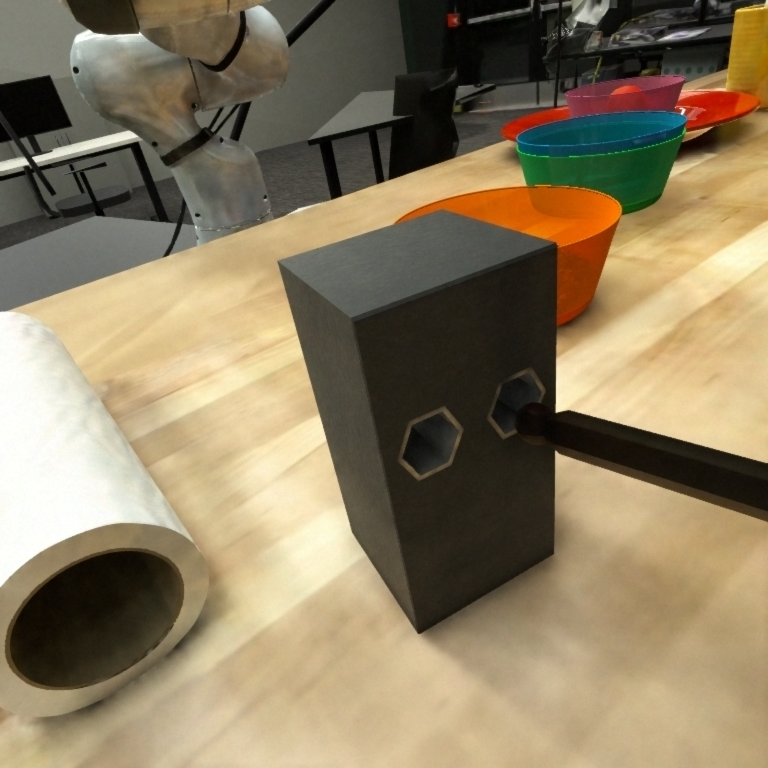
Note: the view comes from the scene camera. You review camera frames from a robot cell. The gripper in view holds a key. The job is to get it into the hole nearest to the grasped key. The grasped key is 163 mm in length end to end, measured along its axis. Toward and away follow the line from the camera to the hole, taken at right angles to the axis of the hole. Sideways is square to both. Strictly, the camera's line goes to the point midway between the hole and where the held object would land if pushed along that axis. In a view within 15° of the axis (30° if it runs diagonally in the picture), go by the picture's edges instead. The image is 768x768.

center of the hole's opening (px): (516,403)
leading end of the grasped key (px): (519,419)
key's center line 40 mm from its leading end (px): (712,477)
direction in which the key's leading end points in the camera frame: [-0.72, -0.23, 0.66]
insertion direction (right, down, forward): [-0.46, -0.41, 0.79]
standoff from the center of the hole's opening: 1 mm
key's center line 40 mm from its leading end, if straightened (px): (669,525)
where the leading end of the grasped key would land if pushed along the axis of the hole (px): (516,416)
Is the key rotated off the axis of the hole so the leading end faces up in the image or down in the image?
down
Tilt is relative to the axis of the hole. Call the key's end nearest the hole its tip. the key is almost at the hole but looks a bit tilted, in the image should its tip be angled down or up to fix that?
its tip should be angled up.
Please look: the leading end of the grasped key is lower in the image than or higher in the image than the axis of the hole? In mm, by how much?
lower, 2 mm
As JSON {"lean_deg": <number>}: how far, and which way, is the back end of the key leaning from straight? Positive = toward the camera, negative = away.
{"lean_deg": -11}
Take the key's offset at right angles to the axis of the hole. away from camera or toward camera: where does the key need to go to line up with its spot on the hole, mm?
toward camera, 3 mm
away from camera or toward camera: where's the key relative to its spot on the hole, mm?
away from camera, 3 mm
